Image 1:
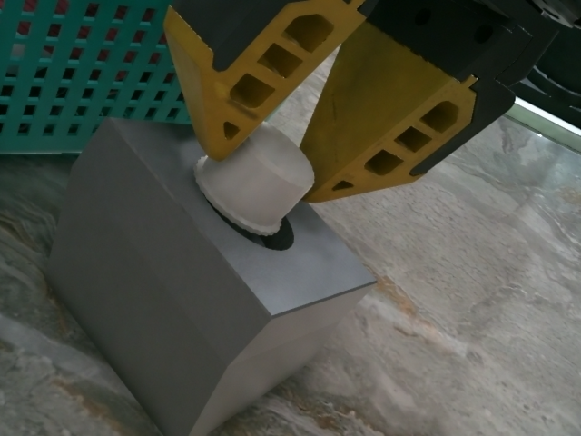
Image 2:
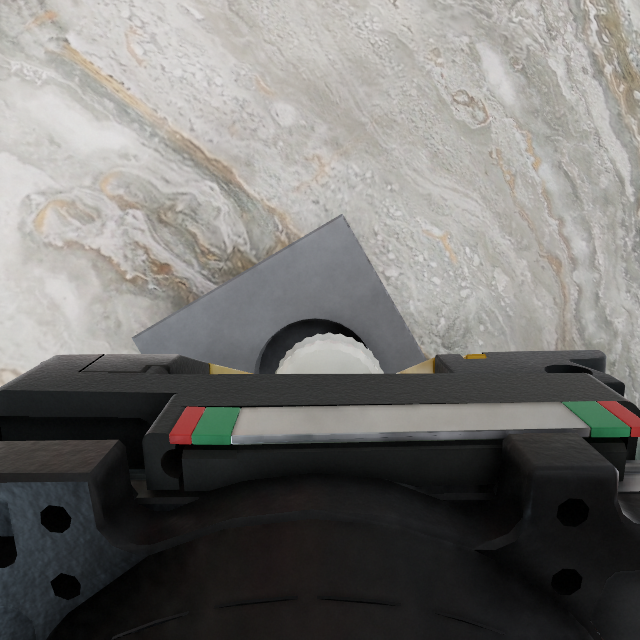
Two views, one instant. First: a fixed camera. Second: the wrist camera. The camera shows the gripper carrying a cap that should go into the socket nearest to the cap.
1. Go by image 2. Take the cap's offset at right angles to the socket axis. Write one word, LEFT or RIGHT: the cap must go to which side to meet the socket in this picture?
LEFT

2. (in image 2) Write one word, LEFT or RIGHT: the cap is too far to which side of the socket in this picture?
RIGHT

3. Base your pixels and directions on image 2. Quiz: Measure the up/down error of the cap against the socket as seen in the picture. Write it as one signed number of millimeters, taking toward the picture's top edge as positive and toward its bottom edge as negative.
-2.3 mm

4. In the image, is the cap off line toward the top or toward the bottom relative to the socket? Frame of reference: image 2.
Toward the bottom

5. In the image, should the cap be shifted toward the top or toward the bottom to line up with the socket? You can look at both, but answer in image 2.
Toward the top
